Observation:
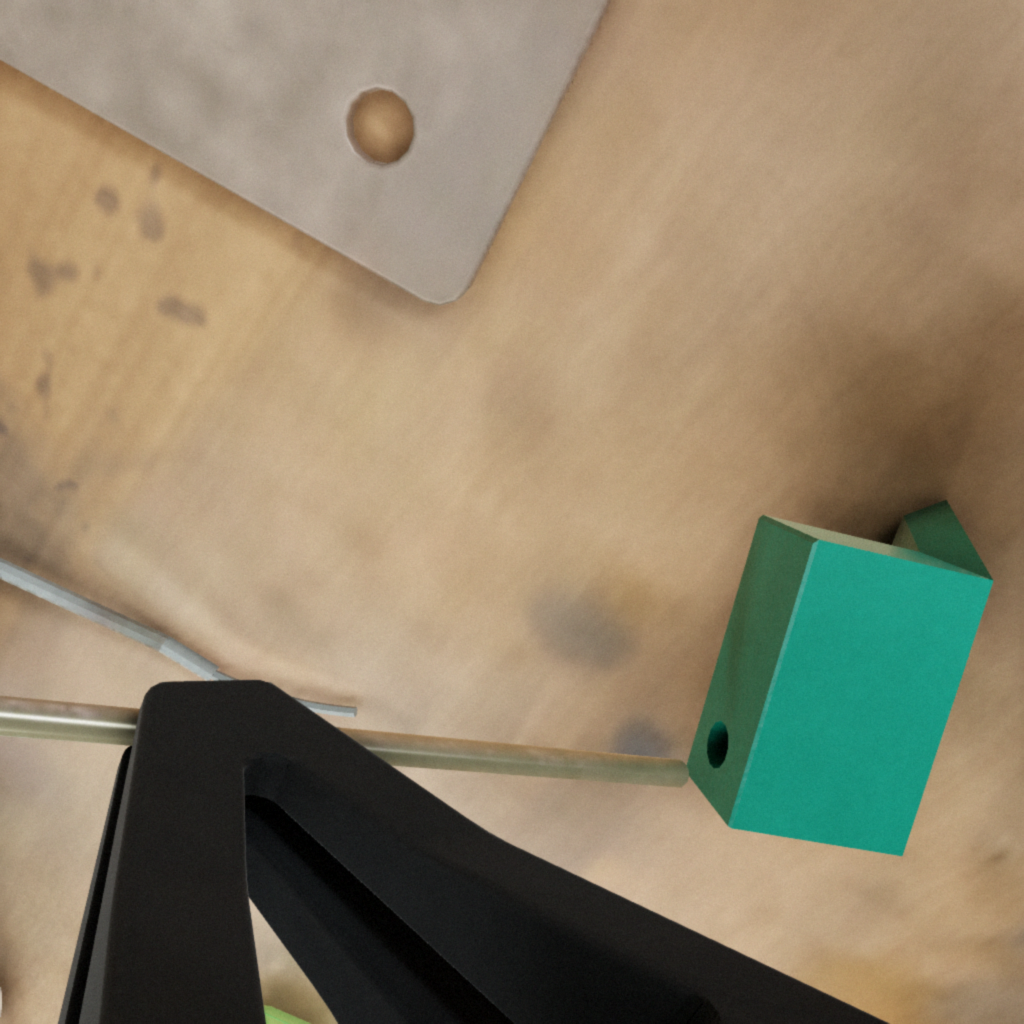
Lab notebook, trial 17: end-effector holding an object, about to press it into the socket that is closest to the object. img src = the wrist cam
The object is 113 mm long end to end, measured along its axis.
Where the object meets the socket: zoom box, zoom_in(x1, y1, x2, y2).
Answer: zoom_in(500, 620, 850, 970)
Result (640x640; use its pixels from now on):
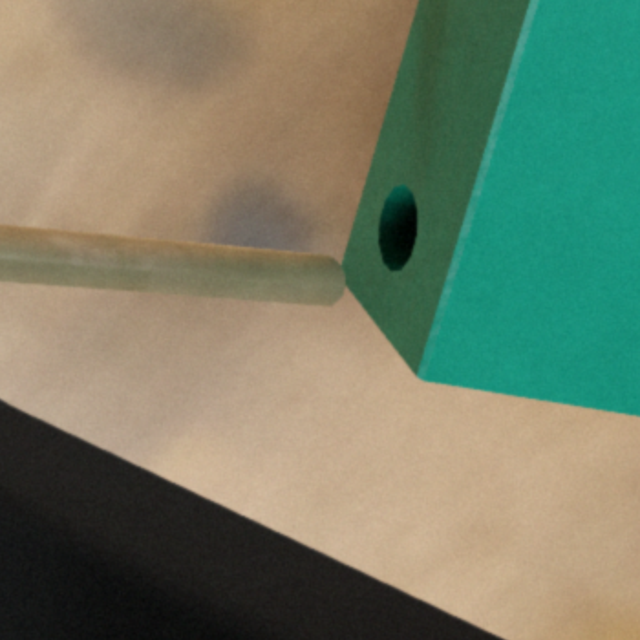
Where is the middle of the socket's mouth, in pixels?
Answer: (397, 227)
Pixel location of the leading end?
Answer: (332, 281)
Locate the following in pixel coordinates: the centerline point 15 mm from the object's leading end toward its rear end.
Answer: (181, 268)
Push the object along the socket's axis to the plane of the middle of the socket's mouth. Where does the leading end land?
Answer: (403, 293)
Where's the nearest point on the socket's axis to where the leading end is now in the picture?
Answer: (328, 215)
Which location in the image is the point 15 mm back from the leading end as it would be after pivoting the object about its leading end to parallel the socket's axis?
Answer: (156, 250)
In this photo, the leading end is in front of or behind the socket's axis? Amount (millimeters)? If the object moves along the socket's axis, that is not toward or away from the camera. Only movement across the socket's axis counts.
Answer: 2.5 mm in front
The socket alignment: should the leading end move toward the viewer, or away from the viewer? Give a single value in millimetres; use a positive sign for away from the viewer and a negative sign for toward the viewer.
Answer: 2.5
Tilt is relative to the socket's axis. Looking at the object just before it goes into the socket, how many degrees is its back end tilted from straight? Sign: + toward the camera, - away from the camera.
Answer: +17.1°
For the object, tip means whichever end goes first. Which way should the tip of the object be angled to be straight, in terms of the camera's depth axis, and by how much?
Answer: Toward the camera, 17.1°
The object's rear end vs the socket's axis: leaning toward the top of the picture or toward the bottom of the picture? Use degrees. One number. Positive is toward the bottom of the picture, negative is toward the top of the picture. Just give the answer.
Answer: 3.4
